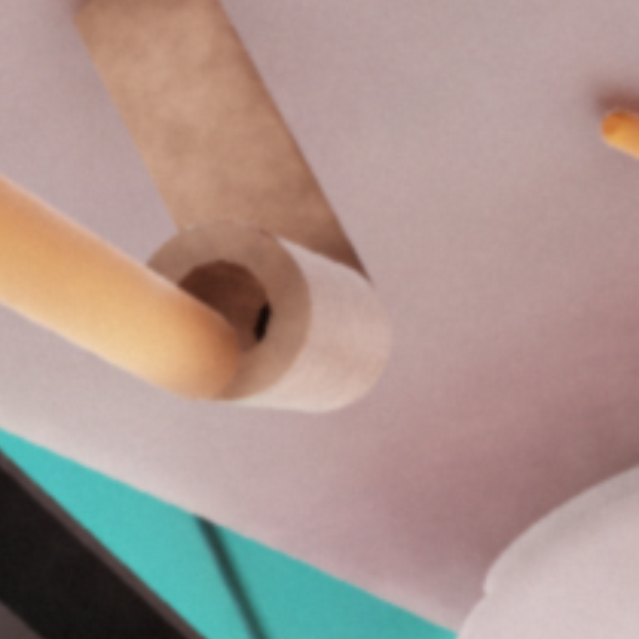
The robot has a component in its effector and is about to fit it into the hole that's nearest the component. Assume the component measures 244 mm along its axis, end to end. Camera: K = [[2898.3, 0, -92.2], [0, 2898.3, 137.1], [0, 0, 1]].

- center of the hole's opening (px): (219, 311)
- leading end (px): (199, 357)
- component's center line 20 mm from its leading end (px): (113, 306)
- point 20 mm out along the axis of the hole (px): (166, 297)
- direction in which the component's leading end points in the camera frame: [0.39, 0.25, 0.89]
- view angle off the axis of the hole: 11.0°
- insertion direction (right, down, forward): [0.29, 0.10, 0.95]
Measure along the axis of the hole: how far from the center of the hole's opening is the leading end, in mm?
Can't tell exactly when looking along the axis: about 0 to 6 mm. A look from the side would help.
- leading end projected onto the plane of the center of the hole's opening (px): (203, 357)
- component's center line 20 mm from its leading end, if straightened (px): (144, 347)
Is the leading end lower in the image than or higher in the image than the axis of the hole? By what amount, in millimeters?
lower, 3.5 mm
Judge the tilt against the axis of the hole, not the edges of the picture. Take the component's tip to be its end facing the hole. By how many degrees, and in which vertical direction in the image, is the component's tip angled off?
8.5° down
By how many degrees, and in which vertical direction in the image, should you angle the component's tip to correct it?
8.5° up
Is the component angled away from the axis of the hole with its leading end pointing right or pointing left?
right
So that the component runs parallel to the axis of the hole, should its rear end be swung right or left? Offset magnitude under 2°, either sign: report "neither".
right
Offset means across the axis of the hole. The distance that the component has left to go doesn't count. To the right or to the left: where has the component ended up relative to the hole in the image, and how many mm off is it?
To the left, 1.3 mm
